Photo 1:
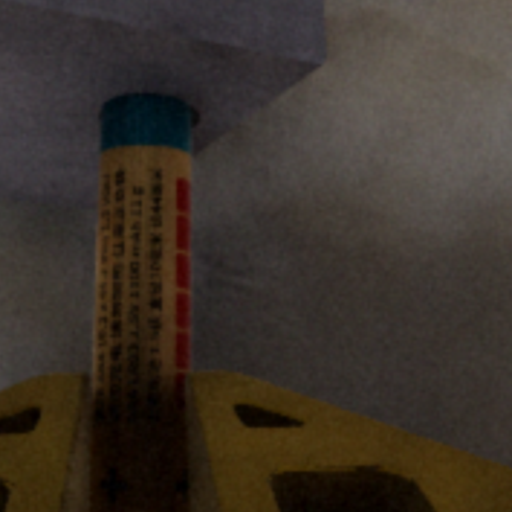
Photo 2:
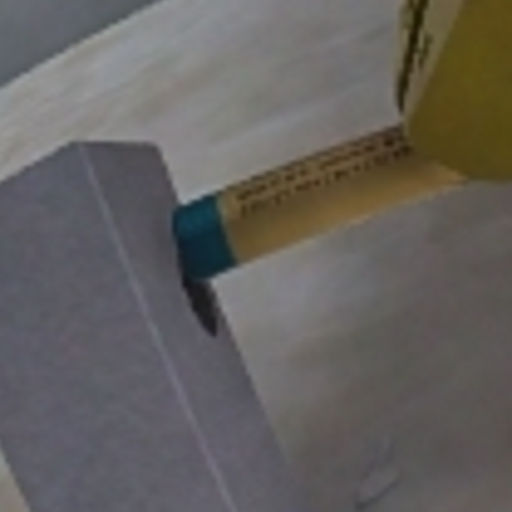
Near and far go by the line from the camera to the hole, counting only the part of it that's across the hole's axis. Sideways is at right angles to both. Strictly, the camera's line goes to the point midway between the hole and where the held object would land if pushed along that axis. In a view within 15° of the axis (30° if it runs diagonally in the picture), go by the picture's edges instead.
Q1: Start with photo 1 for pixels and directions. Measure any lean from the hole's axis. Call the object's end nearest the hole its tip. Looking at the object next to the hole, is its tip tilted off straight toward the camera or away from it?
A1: Its tip is tilted off toward the camera.
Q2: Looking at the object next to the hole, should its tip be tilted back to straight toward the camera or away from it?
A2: Its tip should be tilted back away from the camera.
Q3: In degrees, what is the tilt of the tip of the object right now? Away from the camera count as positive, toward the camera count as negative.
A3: -4.7°
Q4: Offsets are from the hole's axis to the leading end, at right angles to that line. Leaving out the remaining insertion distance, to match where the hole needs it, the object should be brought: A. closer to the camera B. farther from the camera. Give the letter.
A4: B
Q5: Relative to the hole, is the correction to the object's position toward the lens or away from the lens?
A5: Away from the lens
